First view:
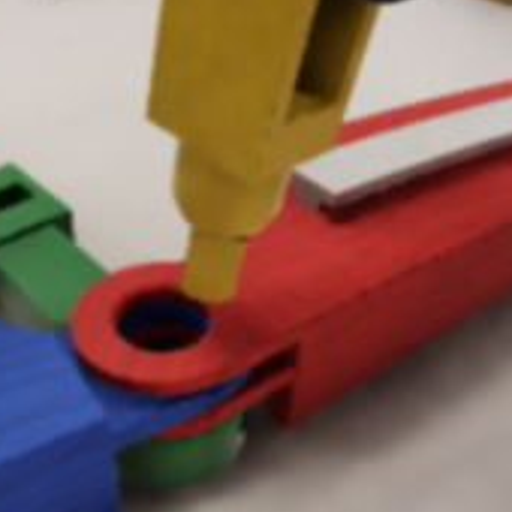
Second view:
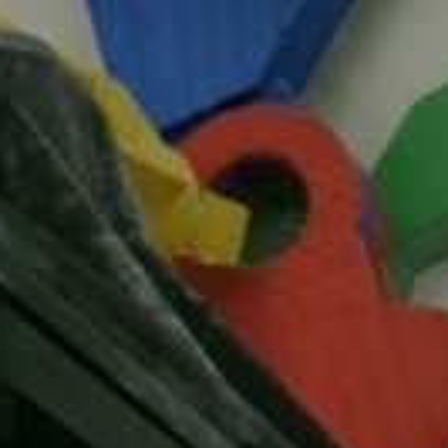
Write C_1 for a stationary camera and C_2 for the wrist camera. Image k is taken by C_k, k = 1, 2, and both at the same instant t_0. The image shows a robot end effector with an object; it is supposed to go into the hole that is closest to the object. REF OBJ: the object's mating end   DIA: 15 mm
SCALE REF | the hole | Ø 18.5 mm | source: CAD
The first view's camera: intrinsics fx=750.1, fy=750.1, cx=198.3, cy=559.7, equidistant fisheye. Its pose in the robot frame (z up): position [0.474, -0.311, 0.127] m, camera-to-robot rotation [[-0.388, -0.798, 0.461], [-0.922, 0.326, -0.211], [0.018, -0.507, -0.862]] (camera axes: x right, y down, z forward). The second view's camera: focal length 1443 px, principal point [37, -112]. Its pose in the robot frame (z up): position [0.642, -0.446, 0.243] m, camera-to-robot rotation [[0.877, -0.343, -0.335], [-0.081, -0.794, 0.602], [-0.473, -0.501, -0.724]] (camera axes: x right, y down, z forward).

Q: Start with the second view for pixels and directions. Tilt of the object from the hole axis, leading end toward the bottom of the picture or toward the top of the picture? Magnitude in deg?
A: Up, 6°
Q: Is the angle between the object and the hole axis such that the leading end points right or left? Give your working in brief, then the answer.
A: Leading end at [208, 234]
10 mm back along its center line: [176, 220]
If it were straight, that would be at [182, 211]
The difference has a component of 6.8 px left
At about 6.29 px/mm, that's 6.8 / 6.29 = 1.1 mm
Its back end leans asin(1.1 / 10) = 6° that way, so its leading end points right
=> Right
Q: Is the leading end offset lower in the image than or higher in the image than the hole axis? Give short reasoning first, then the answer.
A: Leading end at [208, 234], hole at [251, 206]
Gap along the axis ≈ 10.3 mm
Pushed straight in, it lands at [233, 255]
Its miss has a component of 44.9 px toward the bottom of the picture
Scale that way ≈ 6.03 px/mm
Offset = 44.9 / 6.03 = 7.4 mm
=> Lower
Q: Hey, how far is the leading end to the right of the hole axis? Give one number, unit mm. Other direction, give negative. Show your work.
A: Leading end at [208, 234], hole at [251, 206]
Gap along the axis ≈ 10.3 mm
Pushed straight in, it lands at [233, 255]
Its miss has a component of 22.1 px left
Scale that way ≈ 5.95 px/mm
Offset = 22.1 / 5.95 = 3.7 mm
=> -3.7
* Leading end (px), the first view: [207, 278]
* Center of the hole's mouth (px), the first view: [162, 316]
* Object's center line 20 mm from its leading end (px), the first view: [226, 190]
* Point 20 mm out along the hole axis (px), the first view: [161, 230]
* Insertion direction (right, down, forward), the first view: [-0.02, 0.51, 0.86]
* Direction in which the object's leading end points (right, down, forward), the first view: [-0.15, 0.44, 0.89]
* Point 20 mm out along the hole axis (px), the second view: [203, 161]
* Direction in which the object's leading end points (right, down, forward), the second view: [0.56, 0.38, 0.73]
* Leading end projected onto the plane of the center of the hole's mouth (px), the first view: [206, 321]
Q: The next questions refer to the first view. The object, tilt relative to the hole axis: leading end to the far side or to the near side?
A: Far side
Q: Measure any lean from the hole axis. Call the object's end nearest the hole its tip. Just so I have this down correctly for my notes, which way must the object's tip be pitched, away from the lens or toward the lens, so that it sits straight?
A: Toward
